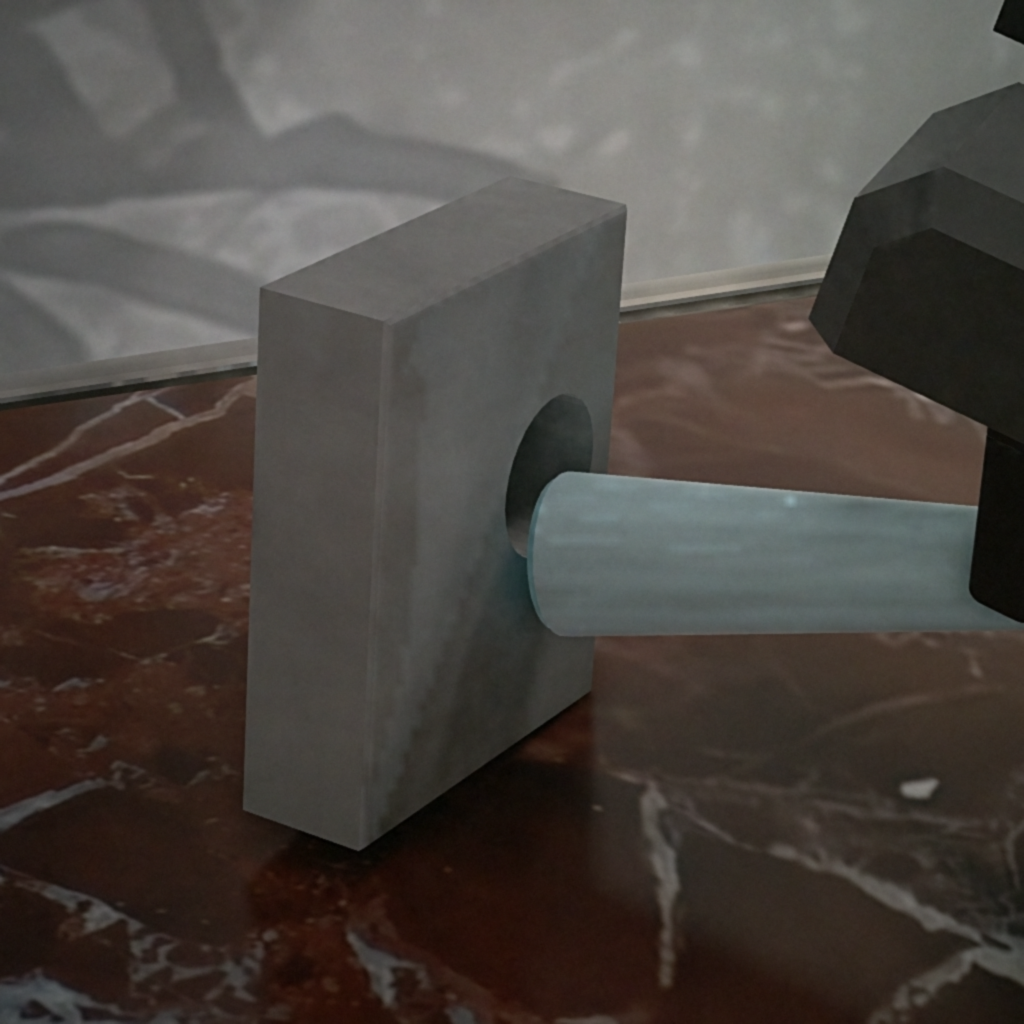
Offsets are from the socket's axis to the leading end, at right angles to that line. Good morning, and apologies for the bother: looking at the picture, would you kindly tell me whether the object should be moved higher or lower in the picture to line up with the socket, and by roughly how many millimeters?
Higher, by 12 mm
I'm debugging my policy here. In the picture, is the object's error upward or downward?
Downward
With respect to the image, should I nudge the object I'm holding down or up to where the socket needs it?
up
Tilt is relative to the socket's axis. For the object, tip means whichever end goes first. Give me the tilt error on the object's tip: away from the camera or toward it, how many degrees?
Toward the camera, 2.3°
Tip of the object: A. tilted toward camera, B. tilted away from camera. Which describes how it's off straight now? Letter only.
A
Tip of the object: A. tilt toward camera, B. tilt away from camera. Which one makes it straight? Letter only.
B
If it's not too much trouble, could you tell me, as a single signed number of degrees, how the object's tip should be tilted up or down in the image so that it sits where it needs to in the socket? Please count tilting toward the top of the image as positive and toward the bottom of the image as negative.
+13.4°
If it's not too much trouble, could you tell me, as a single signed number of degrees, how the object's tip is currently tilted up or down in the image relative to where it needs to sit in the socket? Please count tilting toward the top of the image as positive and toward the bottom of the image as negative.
-13.4°
